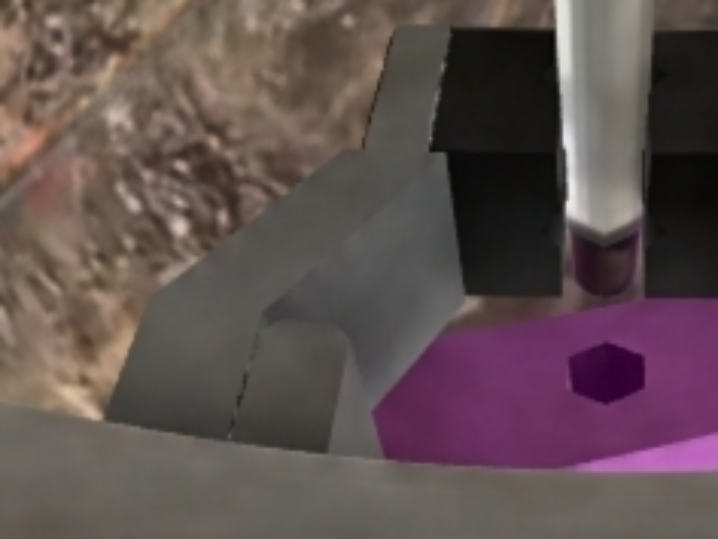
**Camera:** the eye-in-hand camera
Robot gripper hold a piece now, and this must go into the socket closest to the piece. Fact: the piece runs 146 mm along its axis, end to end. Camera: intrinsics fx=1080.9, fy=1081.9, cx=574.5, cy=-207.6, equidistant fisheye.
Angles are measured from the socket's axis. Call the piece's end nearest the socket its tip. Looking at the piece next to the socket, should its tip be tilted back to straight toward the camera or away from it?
Its tip should be tilted back toward the camera.

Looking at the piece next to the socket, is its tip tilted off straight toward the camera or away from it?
Its tip is tilted off away from the camera.
